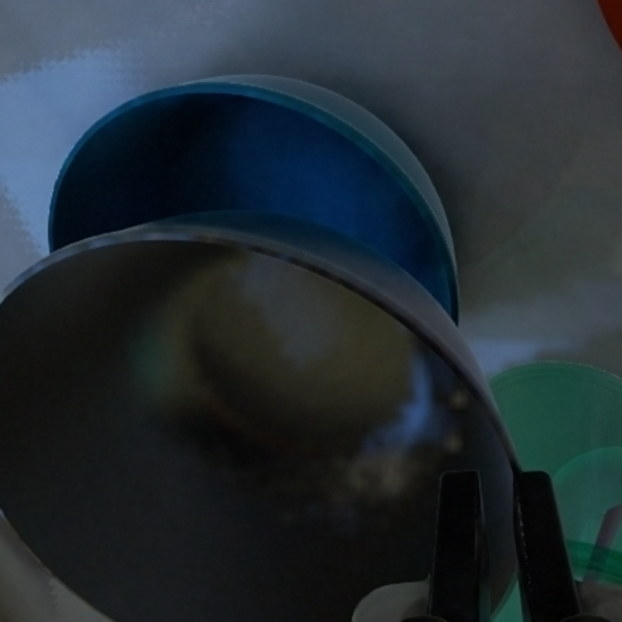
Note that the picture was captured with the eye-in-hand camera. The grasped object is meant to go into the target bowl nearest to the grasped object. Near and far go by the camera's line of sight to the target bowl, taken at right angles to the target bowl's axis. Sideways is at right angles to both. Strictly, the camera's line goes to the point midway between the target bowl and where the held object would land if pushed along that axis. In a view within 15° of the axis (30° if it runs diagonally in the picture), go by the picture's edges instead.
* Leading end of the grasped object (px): (297, 352)
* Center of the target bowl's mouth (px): (243, 290)
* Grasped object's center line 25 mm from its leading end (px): (266, 413)
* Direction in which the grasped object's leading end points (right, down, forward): [0.20, -0.40, 0.90]
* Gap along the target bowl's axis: 3.0 mm
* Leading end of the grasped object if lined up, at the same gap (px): (239, 296)
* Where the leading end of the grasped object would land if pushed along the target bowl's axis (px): (301, 345)
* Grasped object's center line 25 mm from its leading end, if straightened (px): (263, 413)
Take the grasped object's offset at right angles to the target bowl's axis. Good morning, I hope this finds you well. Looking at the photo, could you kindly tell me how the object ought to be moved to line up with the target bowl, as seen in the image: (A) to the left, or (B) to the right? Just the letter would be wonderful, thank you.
A
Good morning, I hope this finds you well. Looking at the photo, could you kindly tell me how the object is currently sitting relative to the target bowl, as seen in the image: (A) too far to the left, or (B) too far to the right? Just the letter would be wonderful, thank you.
B
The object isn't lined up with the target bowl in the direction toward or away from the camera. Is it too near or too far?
Too far
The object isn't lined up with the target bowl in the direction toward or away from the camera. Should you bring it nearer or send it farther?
Nearer
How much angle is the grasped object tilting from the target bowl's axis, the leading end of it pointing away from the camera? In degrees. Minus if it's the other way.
1.2
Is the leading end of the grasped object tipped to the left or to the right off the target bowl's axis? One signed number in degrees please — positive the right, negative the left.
-0.8
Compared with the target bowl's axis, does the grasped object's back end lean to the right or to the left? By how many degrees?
0.8° right
